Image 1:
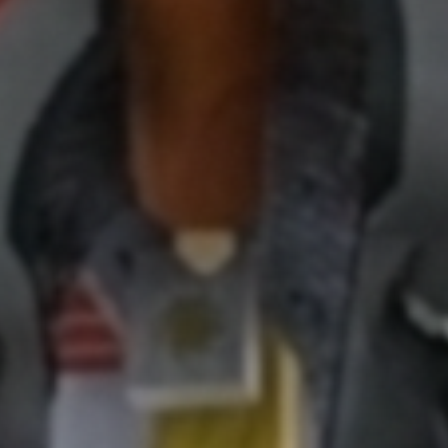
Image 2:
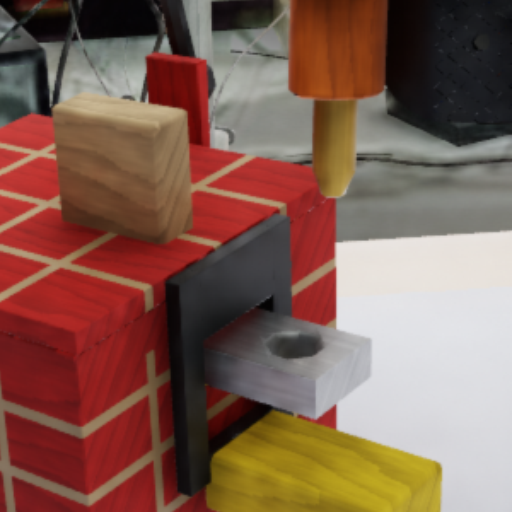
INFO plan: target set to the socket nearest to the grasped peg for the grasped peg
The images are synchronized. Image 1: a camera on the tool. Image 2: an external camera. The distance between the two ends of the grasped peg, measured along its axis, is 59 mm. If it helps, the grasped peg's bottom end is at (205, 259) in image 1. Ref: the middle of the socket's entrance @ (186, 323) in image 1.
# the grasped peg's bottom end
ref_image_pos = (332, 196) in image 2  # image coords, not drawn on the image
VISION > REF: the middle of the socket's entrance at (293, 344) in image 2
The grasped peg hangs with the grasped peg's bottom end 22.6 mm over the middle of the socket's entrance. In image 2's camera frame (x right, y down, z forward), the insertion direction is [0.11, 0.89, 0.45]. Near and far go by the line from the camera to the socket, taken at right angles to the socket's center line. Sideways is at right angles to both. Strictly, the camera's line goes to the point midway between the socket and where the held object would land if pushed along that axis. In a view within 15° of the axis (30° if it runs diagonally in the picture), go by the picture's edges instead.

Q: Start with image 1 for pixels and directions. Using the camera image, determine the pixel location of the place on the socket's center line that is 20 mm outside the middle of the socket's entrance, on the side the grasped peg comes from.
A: (147, 255)

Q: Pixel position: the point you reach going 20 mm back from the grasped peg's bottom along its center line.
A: (203, 158)

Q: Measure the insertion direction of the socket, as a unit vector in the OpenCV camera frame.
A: [0.21, 0.59, 0.78]

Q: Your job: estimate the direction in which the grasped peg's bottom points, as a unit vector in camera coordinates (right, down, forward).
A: [0.00, 0.66, 0.75]

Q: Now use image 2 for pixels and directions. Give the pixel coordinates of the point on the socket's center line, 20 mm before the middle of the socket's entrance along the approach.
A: (291, 226)

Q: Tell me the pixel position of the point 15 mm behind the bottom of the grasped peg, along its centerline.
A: (335, 95)

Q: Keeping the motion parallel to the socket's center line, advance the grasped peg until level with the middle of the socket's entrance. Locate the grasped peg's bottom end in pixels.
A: (333, 329)

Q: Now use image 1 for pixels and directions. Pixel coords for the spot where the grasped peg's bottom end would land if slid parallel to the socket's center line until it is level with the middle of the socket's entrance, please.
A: (243, 336)

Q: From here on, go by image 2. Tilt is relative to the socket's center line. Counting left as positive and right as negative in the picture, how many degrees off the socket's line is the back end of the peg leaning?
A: -2°

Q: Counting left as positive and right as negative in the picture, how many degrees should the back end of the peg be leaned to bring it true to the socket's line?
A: 2°

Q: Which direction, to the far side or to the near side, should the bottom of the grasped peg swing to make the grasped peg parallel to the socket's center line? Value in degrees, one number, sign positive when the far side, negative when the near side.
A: 13

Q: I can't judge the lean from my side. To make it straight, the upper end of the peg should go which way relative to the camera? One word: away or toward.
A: toward

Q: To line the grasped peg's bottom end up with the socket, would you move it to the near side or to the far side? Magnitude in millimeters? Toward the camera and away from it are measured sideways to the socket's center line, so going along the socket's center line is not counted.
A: 5.0 mm to the near side

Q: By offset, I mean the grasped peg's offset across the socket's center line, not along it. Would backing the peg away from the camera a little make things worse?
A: Yes

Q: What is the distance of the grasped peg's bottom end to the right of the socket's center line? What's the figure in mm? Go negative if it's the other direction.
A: 6.1

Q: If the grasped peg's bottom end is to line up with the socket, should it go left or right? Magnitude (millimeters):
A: 6.1 mm left

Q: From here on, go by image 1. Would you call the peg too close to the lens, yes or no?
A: Yes

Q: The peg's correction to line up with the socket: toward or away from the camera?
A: Away
